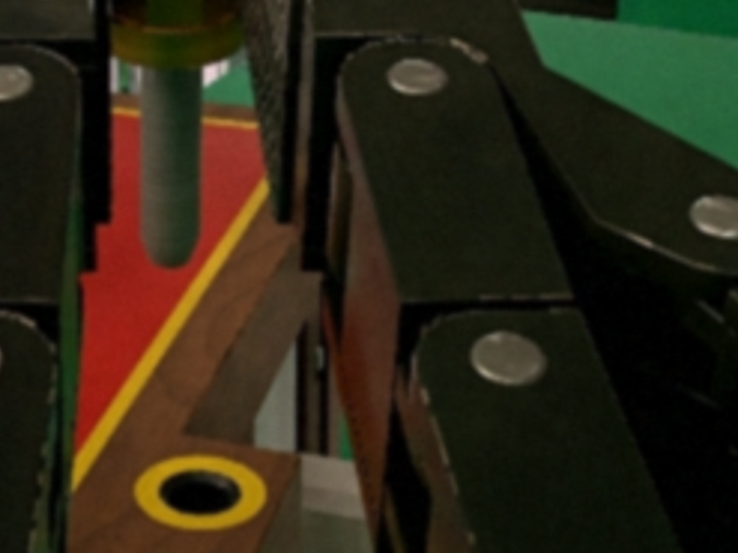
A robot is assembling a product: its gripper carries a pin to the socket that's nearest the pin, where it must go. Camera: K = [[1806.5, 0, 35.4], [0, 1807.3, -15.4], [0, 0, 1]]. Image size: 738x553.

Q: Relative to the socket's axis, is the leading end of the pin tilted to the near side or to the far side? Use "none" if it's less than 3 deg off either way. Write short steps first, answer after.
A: Leading end at [169, 260]
20 mm back along its center line: [171, 77]
If it were straight, that would be at [166, 70]
The difference has a component of 6.5 px to the near side
At about 3.58 px/mm, that's 6.5 / 3.58 = 1.8 mm
Its upper end leans asin(1.8 / 20) = 5° that way, so its leading end points to the far side
Answer: far side
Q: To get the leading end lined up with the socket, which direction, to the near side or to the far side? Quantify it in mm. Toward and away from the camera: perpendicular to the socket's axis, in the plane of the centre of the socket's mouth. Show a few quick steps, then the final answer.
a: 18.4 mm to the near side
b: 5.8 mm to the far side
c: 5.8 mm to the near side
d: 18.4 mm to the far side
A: Leading end at [169, 260], socket at [200, 491]
Gap along the axis ≈ 22.6 mm
Pushed straight in, it lands at [172, 459]
Its miss has a component of 31.6 px to the far side
Scale that way ≈ 5.46 px/mm
Offset = 31.6 / 5.46 = 5.8 mm
Answer: c
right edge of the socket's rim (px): [236, 491]
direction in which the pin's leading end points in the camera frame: [0.02, 0.92, 0.38]
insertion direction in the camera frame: [0.04, 0.96, 0.29]
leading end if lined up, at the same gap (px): [197, 286]
